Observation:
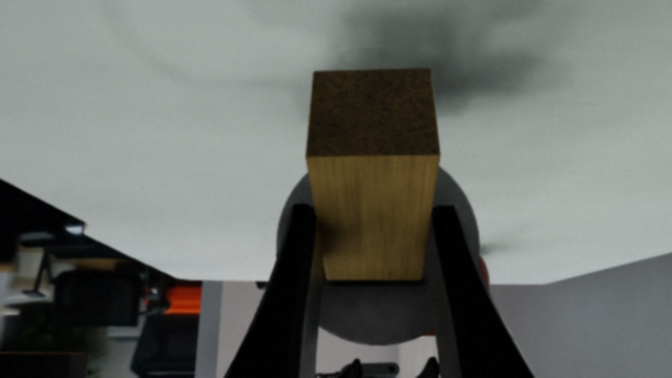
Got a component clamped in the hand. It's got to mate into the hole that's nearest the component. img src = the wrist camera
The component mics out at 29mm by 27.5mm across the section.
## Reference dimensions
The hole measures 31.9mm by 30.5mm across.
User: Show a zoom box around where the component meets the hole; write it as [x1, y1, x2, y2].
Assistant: [250, 60, 510, 320]
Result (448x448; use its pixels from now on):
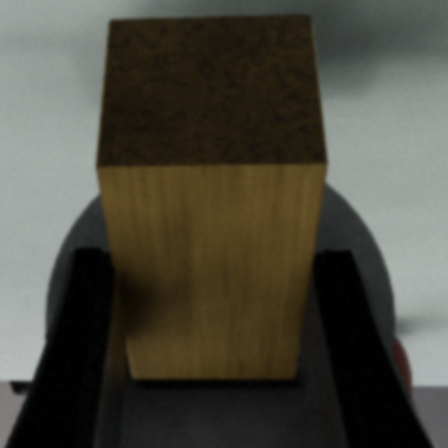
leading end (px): [212, 311]
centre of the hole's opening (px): [217, 309]
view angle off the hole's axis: 10.7 degrees
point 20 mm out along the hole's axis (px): [218, 287]
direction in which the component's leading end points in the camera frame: [0.06, 0.59, 0.80]
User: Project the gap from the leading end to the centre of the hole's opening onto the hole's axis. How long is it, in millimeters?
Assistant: Unclear from nearly end-on: about 0 to 13 mm. A look from the side would settle it.
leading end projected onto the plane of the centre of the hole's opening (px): [212, 318]
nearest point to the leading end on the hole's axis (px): [218, 301]
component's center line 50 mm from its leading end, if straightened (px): [210, 241]
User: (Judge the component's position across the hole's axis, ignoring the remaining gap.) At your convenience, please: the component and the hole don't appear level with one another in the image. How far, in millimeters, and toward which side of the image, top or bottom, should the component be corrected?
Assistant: Toward the top, 1.8 mm
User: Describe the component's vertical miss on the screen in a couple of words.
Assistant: Too far down
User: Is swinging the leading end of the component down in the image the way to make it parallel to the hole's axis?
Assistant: no
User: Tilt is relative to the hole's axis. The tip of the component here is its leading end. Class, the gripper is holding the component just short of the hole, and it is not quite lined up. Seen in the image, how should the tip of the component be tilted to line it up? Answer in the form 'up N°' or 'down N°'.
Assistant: up 20.2°
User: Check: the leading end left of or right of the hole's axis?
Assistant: left
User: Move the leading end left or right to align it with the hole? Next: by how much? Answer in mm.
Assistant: right, 1.1 mm
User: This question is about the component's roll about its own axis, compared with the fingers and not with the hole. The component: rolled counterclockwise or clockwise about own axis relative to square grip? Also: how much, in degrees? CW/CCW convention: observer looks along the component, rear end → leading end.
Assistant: clockwise, 1.0 degrees
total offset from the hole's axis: 2.2 mm
